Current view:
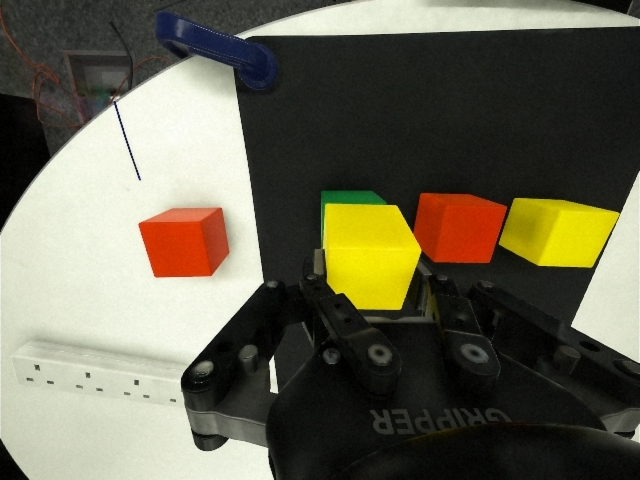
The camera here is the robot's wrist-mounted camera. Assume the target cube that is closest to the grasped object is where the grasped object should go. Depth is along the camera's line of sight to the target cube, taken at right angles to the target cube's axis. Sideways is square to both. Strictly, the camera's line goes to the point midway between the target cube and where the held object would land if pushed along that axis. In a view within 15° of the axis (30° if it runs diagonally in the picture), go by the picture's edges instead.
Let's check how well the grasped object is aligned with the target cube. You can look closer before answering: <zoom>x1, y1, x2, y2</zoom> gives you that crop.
<zoom>310, 170, 450, 310</zoom>
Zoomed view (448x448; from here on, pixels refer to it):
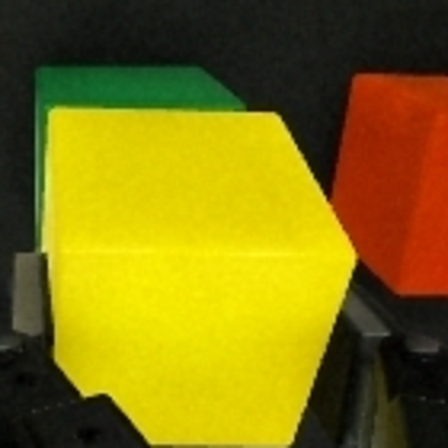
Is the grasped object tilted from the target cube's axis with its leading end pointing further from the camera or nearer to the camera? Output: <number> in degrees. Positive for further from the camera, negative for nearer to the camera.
-13
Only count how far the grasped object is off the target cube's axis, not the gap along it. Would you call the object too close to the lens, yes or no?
Yes
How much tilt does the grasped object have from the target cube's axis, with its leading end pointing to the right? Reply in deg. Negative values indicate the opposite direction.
7
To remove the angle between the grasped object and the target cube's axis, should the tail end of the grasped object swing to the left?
No
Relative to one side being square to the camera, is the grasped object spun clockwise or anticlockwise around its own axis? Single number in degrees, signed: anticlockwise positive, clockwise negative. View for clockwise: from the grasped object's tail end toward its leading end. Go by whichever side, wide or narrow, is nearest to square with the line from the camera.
-18
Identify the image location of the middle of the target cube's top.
(138, 201)
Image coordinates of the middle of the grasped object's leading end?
(150, 203)
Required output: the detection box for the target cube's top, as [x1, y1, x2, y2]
[38, 102, 248, 291]
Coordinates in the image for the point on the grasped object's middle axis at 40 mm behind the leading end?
(179, 323)
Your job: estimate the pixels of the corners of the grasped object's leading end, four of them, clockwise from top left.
(48, 104), (280, 109), (236, 286), (40, 283)
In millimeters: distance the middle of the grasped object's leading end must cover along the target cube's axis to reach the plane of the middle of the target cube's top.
13.6 mm
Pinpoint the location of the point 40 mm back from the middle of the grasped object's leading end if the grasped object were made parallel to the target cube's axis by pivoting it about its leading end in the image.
(186, 278)
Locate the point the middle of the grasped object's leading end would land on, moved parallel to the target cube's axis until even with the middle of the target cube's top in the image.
(141, 184)
